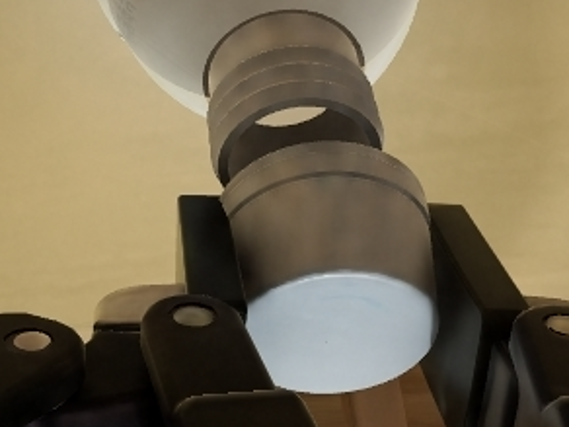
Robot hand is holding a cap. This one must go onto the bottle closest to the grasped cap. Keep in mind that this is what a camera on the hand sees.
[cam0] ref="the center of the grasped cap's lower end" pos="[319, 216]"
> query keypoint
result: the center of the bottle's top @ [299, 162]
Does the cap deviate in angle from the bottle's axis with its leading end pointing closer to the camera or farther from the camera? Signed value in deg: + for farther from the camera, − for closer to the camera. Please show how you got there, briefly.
Leading end at [319, 216]
20 mm back along its center line: [332, 319]
If it were straight, that would be at [338, 316]
The difference has a component of 2.2 px farther from the camera
At about 4.41 px/mm, that's 2.2 / 4.41 = 0.5 mm
Its tail end leans asin(0.5 / 20) = 1° that way, so its leading end points closer to the camera
=> -1
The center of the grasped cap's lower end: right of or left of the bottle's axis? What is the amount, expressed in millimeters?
Right, 1.4 mm
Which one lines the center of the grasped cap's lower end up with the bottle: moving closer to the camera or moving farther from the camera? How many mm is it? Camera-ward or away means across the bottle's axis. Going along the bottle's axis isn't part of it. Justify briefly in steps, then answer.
Leading end at [319, 216], bottle at [299, 162]
Gap along the axis ≈ 3.5 mm
Pushed straight on, it lands at [316, 200]
Its miss has a component of 41.0 px farther from the camera
Scale that way ≈ 4.63 px/mm
Offset = 41.0 / 4.63 = 8.9 mm
=> Closer, 8.9 mm
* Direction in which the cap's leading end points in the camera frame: [-0.01, -0.73, 0.68]
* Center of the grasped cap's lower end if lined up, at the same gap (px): [302, 178]
